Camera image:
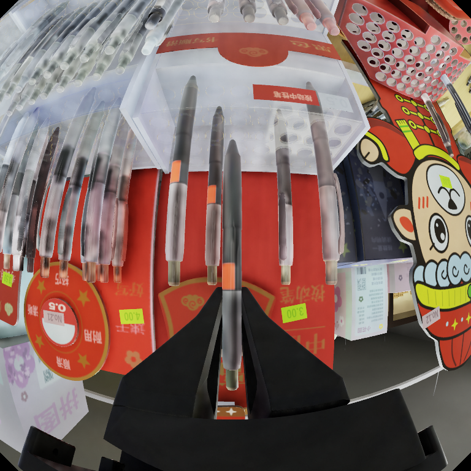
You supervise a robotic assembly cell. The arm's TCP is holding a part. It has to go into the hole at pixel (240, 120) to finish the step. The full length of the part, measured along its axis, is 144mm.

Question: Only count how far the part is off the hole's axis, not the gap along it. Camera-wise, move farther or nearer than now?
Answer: Nearer
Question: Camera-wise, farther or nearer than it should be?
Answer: Farther
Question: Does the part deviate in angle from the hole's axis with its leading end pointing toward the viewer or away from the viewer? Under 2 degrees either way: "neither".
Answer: neither
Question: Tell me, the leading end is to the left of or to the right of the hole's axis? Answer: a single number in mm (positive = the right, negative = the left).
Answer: -5.0
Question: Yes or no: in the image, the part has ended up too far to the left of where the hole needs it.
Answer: Yes
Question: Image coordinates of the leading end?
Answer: (232, 140)
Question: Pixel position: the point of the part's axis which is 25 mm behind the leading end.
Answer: (232, 174)
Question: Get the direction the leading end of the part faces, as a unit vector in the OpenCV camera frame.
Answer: [0.00, -0.97, 0.24]
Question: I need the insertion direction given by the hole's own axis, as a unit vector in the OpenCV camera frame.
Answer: [0.00, -0.98, 0.21]
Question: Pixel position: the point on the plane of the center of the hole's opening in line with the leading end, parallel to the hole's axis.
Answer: (232, 129)
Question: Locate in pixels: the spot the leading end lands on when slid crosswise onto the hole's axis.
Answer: (240, 131)
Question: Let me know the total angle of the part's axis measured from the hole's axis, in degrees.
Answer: 1
